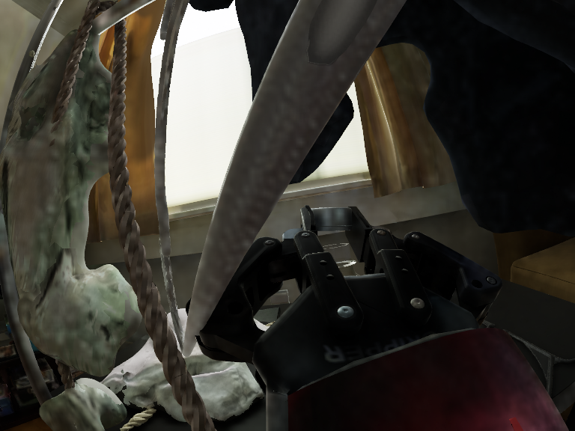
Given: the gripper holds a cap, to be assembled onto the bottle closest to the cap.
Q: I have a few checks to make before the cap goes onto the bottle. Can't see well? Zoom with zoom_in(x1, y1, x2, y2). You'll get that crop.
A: zoom_in(280, 180, 380, 280)
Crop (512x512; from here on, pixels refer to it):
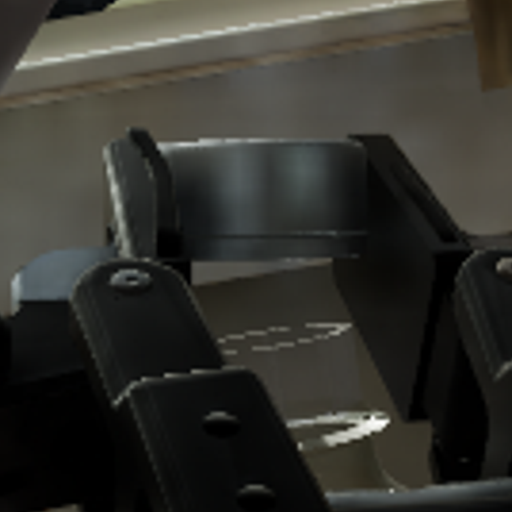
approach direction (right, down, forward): [0.15, 0.99, -0.04]
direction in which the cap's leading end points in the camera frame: [0.02, 1.00, 0.00]
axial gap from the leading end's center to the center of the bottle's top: 12 mm
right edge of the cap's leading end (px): x=369, y=252
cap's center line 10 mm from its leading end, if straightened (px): x=247, y=176
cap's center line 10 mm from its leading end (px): x=257, y=175
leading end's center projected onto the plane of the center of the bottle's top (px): x=272, y=348
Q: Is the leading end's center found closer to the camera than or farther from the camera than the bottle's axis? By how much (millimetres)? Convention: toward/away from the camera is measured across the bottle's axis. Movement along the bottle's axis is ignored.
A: Unclear from this view: somewhere between 16 mm closer and 5 mm farther. I'd look again from closer, or from another side.
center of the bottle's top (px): x=269, y=338
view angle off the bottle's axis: 84°
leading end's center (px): x=258, y=253
